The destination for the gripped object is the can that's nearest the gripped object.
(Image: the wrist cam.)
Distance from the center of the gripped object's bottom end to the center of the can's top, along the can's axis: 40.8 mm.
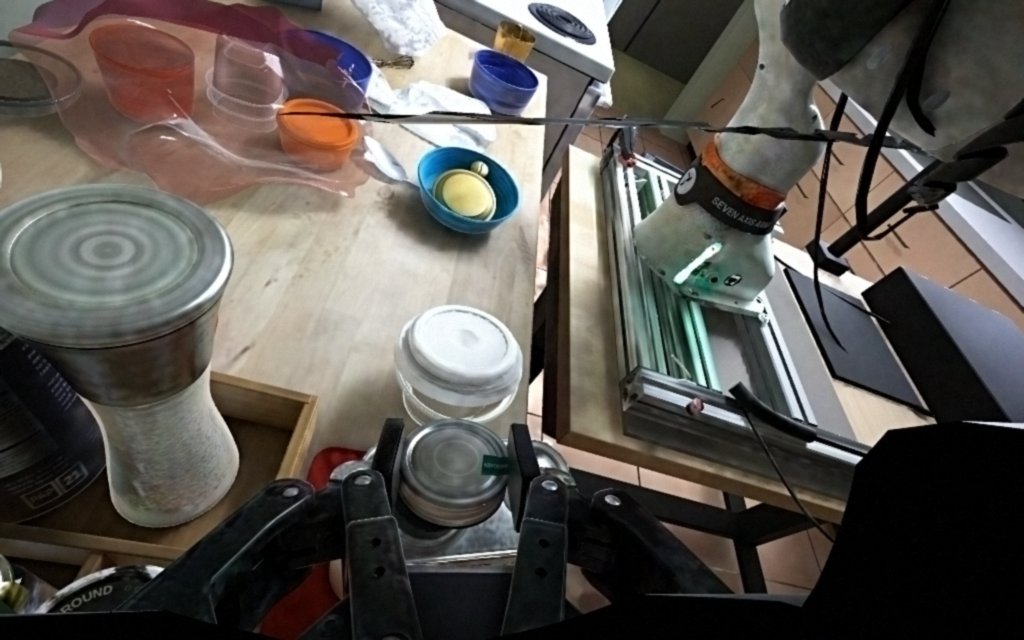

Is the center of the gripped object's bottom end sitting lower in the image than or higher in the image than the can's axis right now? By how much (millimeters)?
lower, 11 mm

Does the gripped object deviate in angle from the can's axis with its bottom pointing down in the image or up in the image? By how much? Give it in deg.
down, 19°

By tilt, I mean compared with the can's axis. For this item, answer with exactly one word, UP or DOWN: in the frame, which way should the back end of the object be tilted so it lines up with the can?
DOWN
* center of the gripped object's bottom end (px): (452, 480)
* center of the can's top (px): (432, 489)
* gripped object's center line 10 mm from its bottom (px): (455, 462)
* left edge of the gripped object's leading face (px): (396, 478)
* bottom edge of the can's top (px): (428, 532)
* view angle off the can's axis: 24°
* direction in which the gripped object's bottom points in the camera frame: [-0.19, 0.84, 0.50]
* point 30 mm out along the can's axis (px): (451, 465)
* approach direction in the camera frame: [-0.39, 0.59, 0.70]
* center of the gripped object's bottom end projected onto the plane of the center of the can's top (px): (425, 511)
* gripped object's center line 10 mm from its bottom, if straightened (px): (460, 470)
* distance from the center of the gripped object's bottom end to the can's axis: 11 mm
